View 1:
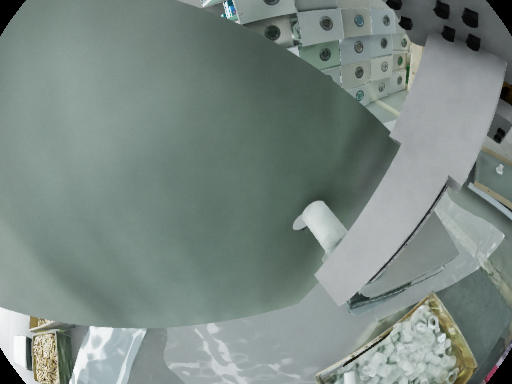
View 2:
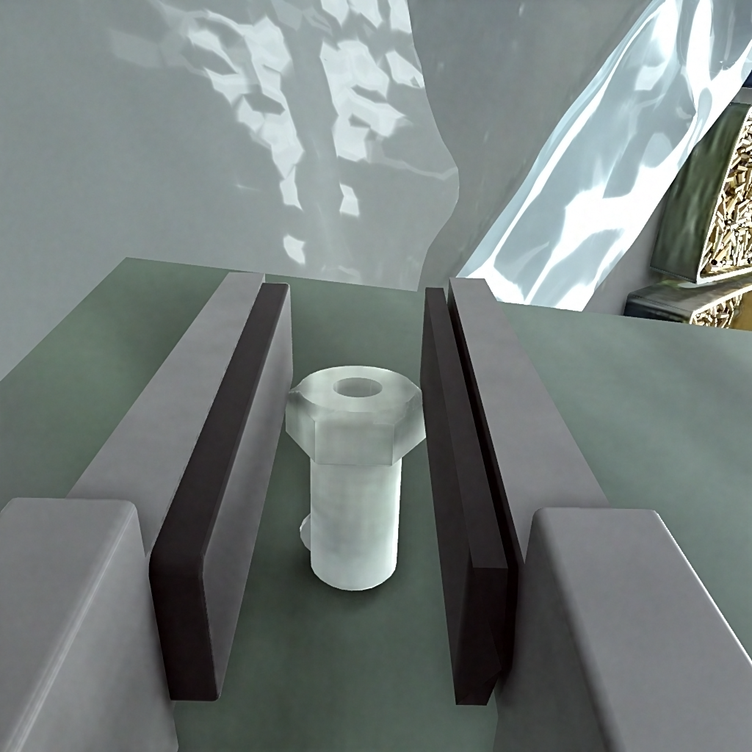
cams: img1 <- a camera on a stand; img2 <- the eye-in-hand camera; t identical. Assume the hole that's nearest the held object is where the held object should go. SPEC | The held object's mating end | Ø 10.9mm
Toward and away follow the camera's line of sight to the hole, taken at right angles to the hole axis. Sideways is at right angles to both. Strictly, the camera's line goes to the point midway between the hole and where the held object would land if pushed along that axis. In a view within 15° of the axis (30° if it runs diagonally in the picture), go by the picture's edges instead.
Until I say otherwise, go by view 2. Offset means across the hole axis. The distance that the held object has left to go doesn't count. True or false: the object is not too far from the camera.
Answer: True
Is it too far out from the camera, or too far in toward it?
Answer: Too far in toward the camera, 7.8 mm.
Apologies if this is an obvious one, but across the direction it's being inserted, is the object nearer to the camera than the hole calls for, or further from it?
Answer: nearer
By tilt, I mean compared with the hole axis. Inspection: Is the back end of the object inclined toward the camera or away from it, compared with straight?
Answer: The back end is inclined 7° away from the camera.
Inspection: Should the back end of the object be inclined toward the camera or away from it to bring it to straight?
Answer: The back end should be inclined 7° toward the camera.
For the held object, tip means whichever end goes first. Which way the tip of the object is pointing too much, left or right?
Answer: It points too much to the right.
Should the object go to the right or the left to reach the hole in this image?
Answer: The left
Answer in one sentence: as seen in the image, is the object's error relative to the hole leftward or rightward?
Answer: Its error is rightward.
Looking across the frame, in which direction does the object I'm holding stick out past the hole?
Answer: To the right.
